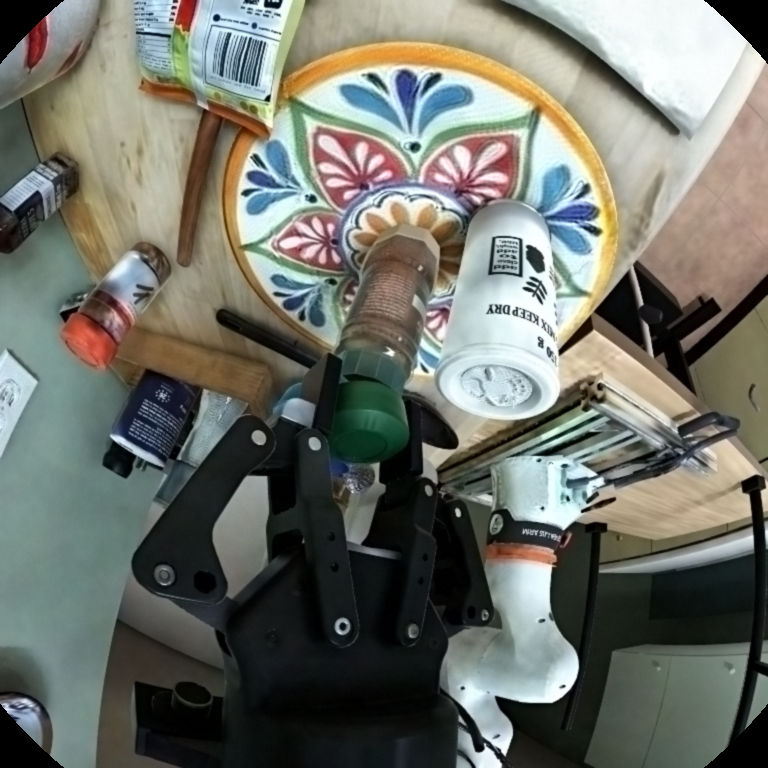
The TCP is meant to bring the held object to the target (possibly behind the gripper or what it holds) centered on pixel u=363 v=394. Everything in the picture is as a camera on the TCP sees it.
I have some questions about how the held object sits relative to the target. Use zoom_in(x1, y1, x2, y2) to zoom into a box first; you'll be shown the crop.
zoom_in(280, 320, 440, 480)
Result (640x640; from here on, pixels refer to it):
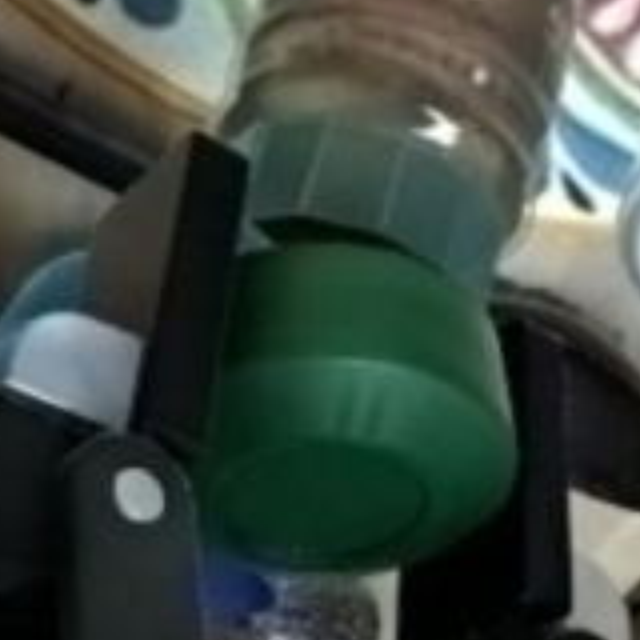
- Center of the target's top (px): [335, 296]
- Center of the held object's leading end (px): [318, 367]
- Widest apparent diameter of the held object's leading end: 363 px
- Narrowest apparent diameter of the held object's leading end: 230 px
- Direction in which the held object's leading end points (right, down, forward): [-0.06, -0.72, 0.69]
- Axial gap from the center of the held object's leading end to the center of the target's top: 9 mm
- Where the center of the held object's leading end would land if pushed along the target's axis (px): [338, 298]
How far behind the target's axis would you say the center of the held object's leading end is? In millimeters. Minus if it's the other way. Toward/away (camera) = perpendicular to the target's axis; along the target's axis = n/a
0
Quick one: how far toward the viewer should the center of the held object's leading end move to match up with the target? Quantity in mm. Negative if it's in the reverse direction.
0
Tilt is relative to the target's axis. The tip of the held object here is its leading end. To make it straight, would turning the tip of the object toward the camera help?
Yes
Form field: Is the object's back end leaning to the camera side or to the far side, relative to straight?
The back end leans 15° to the camera side.
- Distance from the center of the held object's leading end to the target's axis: 0 mm
